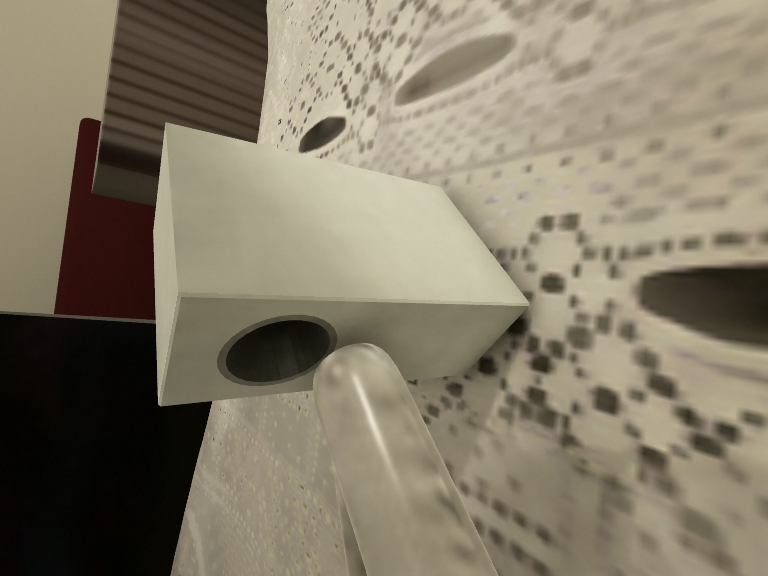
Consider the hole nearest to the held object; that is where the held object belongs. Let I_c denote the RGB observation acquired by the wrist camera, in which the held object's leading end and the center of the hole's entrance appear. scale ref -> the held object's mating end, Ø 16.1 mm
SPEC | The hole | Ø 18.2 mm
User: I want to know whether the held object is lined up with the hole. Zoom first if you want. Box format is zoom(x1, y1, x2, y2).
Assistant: zoom(180, 156, 600, 576)
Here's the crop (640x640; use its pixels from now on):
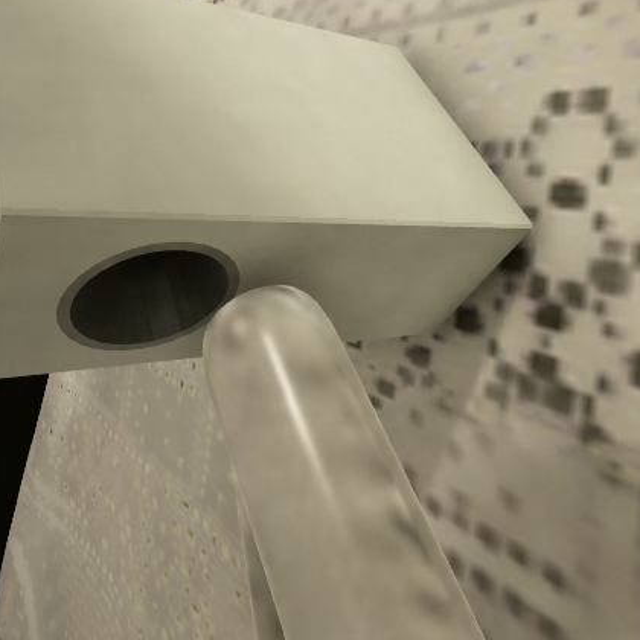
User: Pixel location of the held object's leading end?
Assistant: [254, 310]
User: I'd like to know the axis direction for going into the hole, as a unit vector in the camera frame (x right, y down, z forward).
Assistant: [-0.36, -0.72, 0.59]
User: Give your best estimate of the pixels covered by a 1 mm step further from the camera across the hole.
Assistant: 4.7
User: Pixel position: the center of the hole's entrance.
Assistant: [153, 300]
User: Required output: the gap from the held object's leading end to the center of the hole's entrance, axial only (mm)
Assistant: 3 mm
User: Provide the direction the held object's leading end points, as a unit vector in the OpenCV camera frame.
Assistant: [-0.38, -0.73, 0.57]
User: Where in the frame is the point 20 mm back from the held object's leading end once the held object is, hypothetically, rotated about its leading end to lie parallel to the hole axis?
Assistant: [313, 471]
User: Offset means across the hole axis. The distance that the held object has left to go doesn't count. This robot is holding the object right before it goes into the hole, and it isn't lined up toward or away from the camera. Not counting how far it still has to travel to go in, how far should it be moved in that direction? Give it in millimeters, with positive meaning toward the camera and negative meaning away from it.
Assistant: +4 mm
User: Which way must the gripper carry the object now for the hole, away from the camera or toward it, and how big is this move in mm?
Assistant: Toward the camera, 4 mm.
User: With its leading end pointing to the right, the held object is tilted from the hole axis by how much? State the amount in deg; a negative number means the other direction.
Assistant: -1
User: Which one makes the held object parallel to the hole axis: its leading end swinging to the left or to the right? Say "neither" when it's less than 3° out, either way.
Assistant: neither
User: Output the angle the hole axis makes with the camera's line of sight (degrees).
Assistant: 57°
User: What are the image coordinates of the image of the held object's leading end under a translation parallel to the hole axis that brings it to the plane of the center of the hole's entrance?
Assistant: [246, 287]
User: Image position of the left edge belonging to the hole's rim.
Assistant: [73, 326]
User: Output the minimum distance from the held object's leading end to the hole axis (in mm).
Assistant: 12 mm
